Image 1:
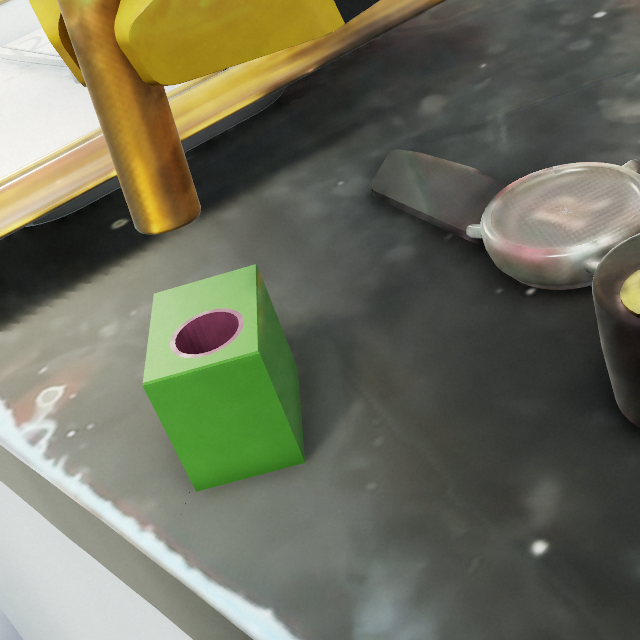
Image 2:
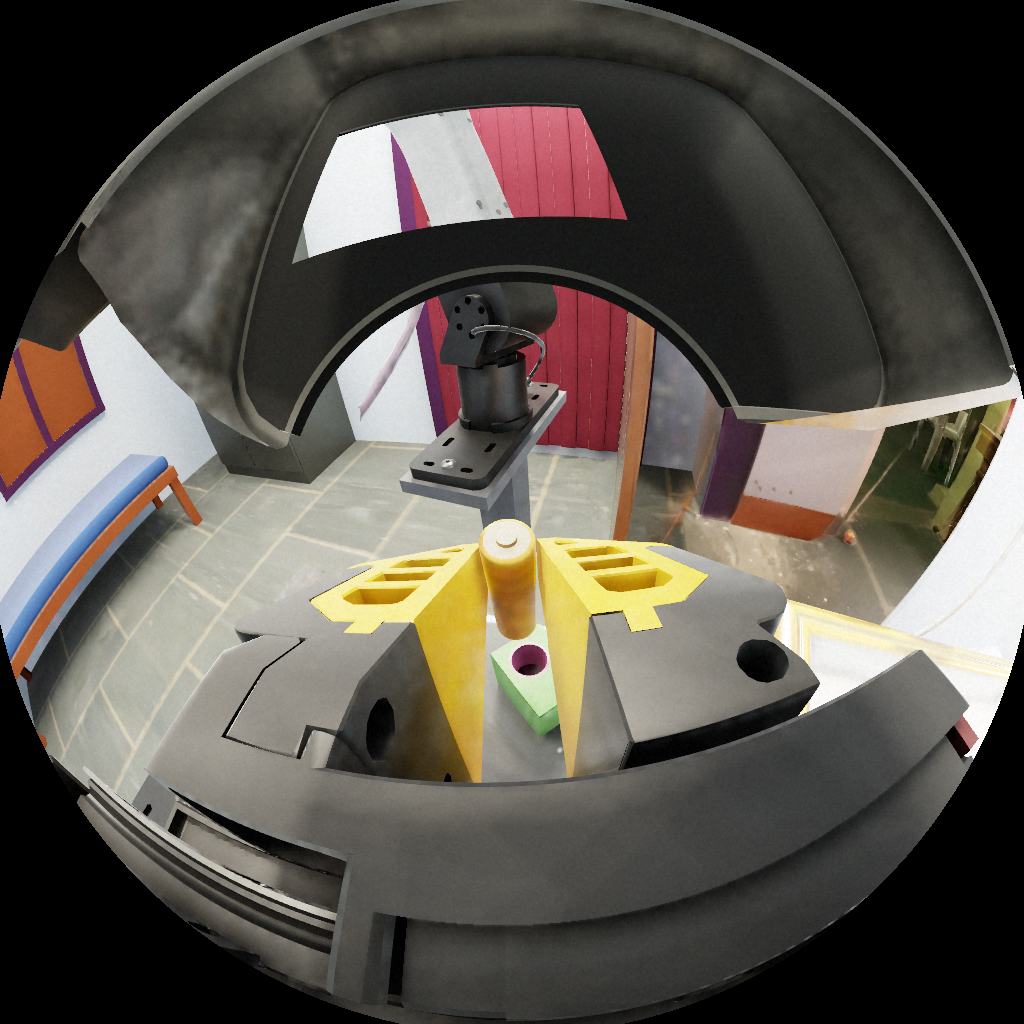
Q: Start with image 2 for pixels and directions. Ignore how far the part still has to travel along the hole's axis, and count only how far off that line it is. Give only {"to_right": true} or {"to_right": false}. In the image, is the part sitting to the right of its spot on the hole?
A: {"to_right": false}

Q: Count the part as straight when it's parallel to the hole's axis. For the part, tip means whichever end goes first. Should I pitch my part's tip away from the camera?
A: No.

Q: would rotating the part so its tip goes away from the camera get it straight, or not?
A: no

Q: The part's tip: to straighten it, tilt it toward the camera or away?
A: Toward, by 7°.
